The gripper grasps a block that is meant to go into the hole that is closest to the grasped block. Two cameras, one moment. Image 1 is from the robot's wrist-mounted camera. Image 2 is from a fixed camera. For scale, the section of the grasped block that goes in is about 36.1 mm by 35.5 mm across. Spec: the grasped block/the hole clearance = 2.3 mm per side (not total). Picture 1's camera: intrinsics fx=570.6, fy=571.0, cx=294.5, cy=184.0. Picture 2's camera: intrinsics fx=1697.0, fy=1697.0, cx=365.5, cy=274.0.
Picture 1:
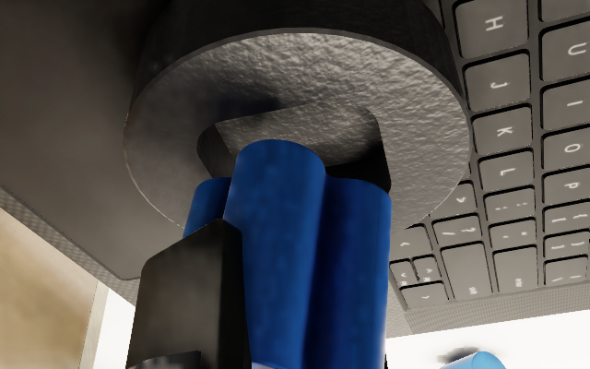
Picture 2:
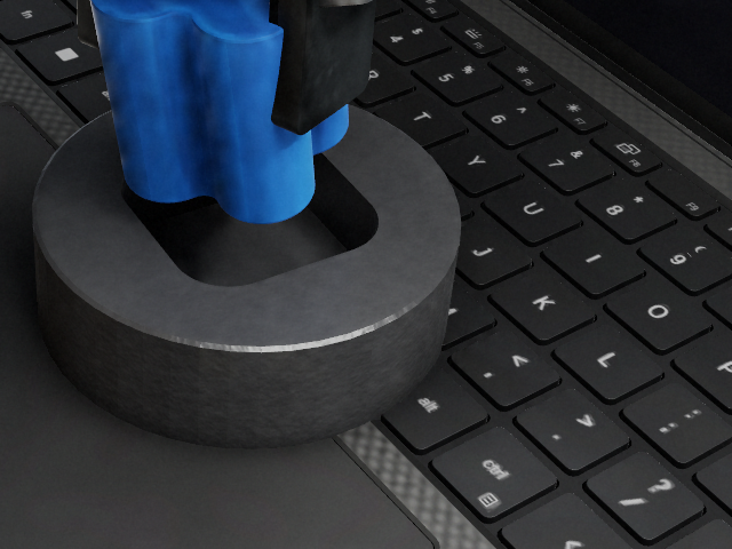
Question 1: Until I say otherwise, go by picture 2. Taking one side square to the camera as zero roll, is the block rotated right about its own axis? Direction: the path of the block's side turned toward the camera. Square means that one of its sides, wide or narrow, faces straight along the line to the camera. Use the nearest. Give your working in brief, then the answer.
Across its leading end, its midline runs from (149, 127) to (329, 166)
Square to the camera, that would run from (140, 157) to (334, 136)
So it's rolled about 26° left
So: no

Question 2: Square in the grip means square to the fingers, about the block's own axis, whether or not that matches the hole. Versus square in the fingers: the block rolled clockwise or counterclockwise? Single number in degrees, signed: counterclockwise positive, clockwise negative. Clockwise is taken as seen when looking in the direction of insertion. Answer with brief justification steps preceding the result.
Across its leading end, its midline runs from (149, 127) to (329, 166)
Square in the fingers, that would run from (161, 113) to (318, 182)
So it's rolled about 14° counterclockwise
So: 14

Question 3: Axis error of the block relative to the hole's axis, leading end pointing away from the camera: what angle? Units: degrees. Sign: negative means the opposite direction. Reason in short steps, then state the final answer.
If it were straight, the block would be seen about 54° from end-on
It's seen about 48° from end-on
Its back end leans 54 - 48 = 6° towards the camera, so its leading end points away from the camera
So: 6

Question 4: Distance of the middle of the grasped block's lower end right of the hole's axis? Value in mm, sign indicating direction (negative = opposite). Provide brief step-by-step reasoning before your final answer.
Leading end at (237, 147), hole at (249, 203)
Gap along the axis ≈ 10.9 mm
Pushed straight in, it lands at (235, 194)
Its miss has a component of 13.9 px left
Scale that way ≈ 5.39 px/mm
Offset = 13.9 / 5.39 = 2.6 mm
So: -2.6

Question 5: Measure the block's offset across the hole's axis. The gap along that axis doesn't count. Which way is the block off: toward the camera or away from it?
Away from the camera, 2.5 mm.
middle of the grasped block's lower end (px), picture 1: (290, 199)
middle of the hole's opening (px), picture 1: (298, 169)
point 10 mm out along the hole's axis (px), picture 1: (298, 204)
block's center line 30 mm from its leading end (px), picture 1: (270, 335)
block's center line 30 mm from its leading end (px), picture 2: (223, 16)
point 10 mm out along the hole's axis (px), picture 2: (251, 159)
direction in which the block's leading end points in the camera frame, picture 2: [0.03, 0.68, 0.73]
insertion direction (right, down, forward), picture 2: [-0.08, 0.76, 0.65]
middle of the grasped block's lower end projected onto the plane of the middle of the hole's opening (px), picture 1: (290, 161)

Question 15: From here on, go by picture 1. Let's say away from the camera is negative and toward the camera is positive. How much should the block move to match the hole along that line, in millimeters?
-3.1 mm

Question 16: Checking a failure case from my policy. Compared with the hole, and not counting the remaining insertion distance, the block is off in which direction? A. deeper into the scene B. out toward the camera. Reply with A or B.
B
